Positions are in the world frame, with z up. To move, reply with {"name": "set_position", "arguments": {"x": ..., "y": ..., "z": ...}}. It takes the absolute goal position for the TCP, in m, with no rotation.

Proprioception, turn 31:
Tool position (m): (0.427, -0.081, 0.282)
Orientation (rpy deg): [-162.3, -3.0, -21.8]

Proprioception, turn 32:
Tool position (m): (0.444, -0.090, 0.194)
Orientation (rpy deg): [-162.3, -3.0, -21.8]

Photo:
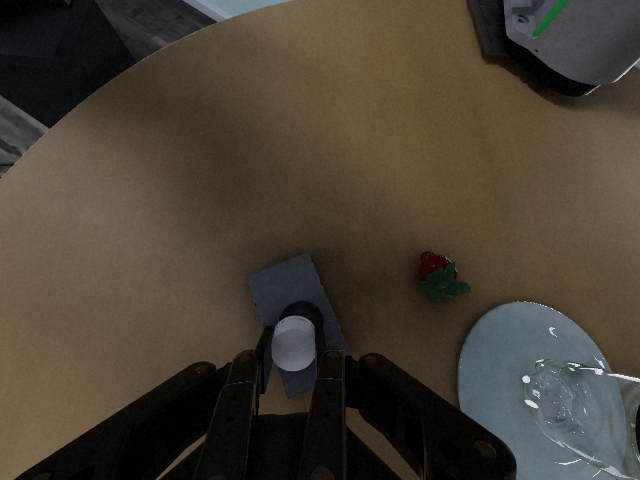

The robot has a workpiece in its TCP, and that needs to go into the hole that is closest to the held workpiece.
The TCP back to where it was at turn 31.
{"name": "set_position", "arguments": {"x": 0.427, "y": -0.081, "z": 0.282}}
